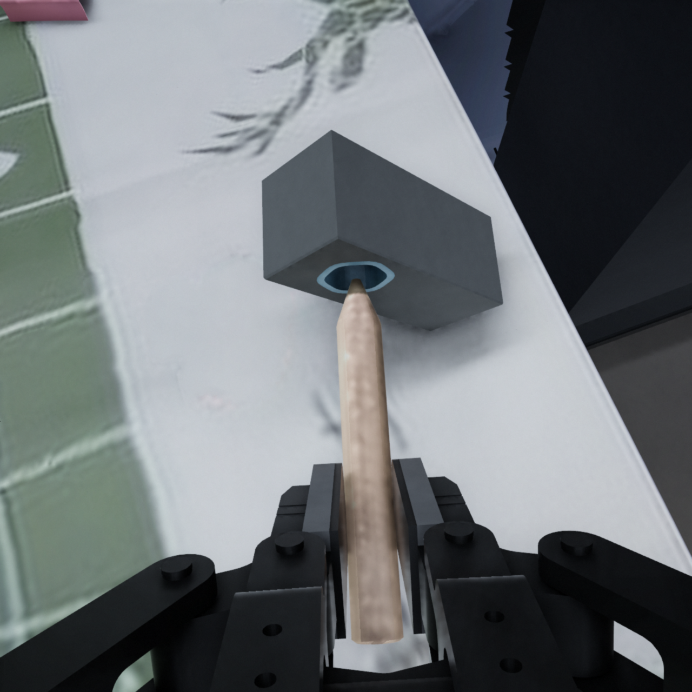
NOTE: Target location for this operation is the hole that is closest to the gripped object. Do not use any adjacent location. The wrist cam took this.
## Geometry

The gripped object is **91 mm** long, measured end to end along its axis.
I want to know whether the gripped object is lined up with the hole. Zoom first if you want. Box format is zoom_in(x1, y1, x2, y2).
zoom_in(220, 190, 490, 460)
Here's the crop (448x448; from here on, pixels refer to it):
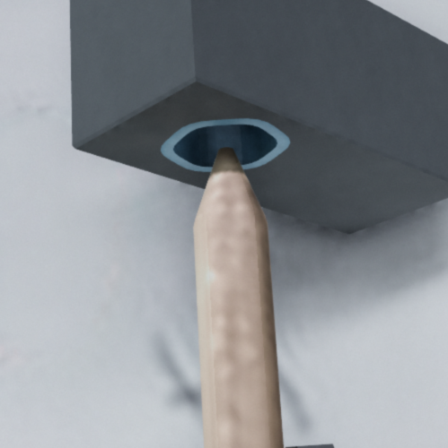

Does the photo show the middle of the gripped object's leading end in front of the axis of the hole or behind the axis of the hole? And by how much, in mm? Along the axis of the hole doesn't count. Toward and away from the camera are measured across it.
3 mm in front

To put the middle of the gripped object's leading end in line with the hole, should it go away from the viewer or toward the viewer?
Away

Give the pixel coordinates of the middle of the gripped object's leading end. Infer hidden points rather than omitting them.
(226, 150)

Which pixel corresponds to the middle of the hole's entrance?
(225, 146)

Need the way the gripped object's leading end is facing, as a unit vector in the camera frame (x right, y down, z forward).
[-0.05, -0.95, 0.32]

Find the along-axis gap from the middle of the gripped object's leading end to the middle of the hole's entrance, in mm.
2

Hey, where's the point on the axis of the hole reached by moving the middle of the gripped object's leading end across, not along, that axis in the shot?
(226, 157)

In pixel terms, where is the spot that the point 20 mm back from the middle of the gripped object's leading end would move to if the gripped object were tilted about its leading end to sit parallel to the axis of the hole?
(233, 265)
